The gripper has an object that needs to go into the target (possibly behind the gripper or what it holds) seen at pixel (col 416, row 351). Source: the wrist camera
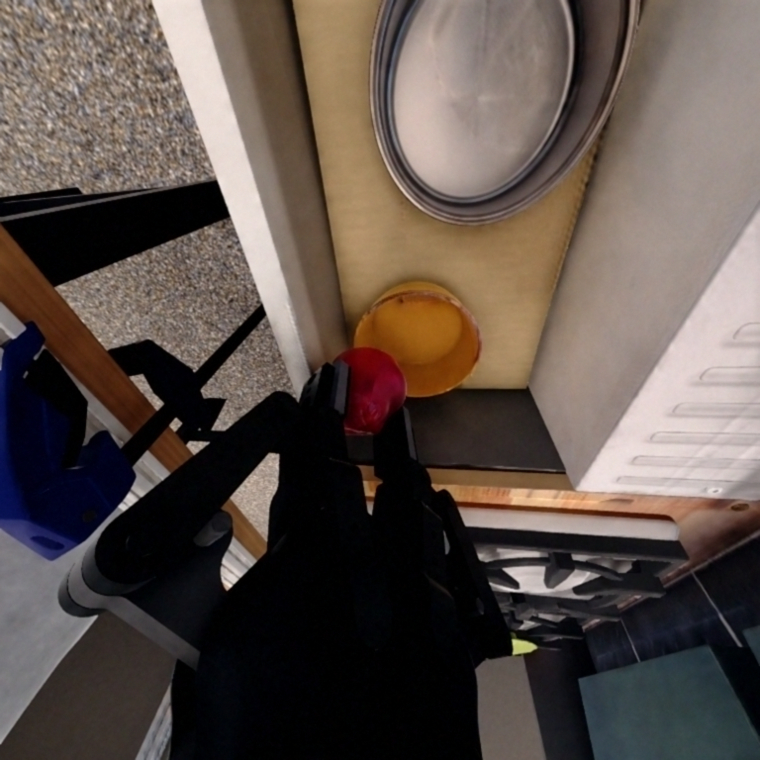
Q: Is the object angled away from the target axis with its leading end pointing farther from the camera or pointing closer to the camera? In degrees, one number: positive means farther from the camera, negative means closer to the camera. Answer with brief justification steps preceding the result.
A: If it were straight, the object would be seen about 41° from end-on
It's seen about 35° from end-on
Its back end leans 41 - 35 = 6° closer to the camera, so its leading end points farther from the camera
=> 6
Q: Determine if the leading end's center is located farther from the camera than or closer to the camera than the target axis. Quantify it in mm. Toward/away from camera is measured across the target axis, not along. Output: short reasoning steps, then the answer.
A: Leading end at (366, 377), target at (416, 351)
Gap along the axis ≈ 27.0 mm
Pushed straight in, it lands at (372, 351)
Its miss has a component of 5.2 px farther from the camera
Scale that way ≈ 1.26 px/mm
Offset = 5.2 / 1.26 = 4.1 mm
=> Farther, 4.1 mm
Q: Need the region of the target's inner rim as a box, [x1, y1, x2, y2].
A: [357, 293, 478, 395]
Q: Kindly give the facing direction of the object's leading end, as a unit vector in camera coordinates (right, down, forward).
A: [0.11, -0.57, 0.82]
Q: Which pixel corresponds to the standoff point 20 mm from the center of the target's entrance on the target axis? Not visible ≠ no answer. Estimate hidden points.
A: (415, 370)
